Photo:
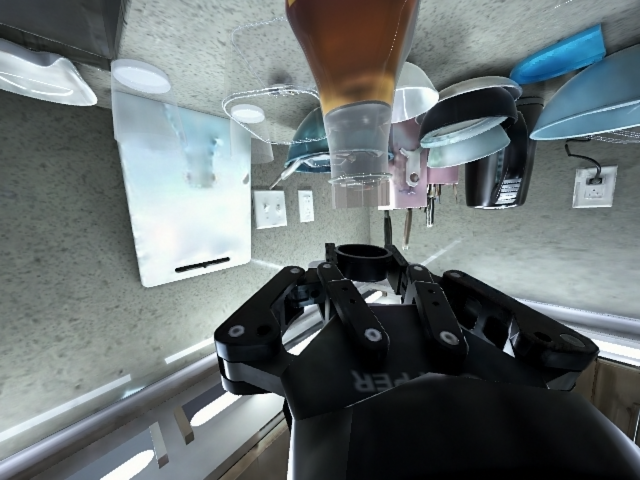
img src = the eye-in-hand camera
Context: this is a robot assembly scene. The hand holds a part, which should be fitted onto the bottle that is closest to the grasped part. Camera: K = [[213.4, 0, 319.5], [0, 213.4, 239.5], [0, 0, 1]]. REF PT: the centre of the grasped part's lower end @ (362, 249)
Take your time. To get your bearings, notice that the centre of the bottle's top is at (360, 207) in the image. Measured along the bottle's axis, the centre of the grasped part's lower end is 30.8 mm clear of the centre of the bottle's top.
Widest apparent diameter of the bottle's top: 57 px
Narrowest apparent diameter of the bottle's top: 1 px
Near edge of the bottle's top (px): (360, 207)
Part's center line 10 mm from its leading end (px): (361, 263)
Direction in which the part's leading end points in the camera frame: [0.02, -0.98, -0.21]
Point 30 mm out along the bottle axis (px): (362, 253)
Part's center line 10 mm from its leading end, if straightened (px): (362, 263)
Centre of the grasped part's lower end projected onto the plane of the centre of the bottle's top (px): (361, 206)
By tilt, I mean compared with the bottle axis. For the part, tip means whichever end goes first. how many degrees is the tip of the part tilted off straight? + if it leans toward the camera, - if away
+2°
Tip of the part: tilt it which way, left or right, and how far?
5° to the left
